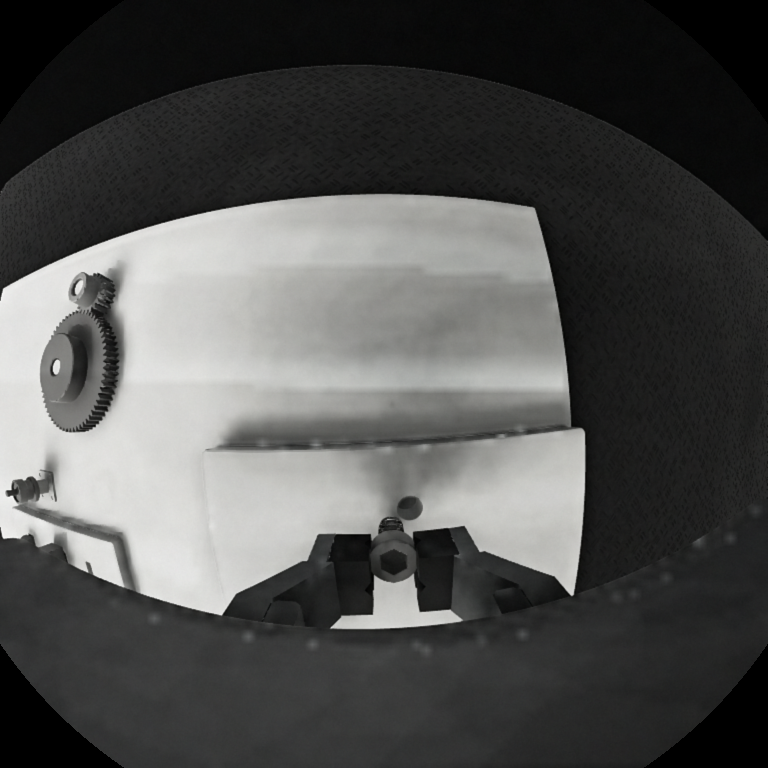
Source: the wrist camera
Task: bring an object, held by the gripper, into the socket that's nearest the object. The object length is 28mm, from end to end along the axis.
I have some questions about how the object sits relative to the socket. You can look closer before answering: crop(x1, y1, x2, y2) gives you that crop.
crop(350, 490, 450, 590)
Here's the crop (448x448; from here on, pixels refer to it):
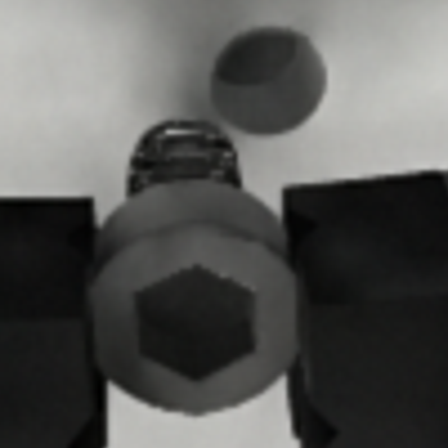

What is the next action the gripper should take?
Tilt the object's back end 3 deg right, pivoting on its leading end. Shift the object 8 mm right and 3 mm towards the camera. Then push it straight in.

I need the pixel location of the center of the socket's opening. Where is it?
(269, 81)

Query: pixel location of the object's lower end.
(183, 166)

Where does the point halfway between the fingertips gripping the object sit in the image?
(191, 272)

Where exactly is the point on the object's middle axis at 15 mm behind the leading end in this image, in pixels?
(188, 239)

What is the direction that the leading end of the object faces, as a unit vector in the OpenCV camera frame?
[-0.01, 0.11, 0.99]

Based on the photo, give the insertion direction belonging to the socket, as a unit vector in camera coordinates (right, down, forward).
[-0.06, 0.10, 0.99]

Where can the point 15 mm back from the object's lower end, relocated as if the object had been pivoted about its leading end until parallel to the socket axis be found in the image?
(201, 240)

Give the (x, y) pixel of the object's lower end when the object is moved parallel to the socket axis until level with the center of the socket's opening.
(178, 147)
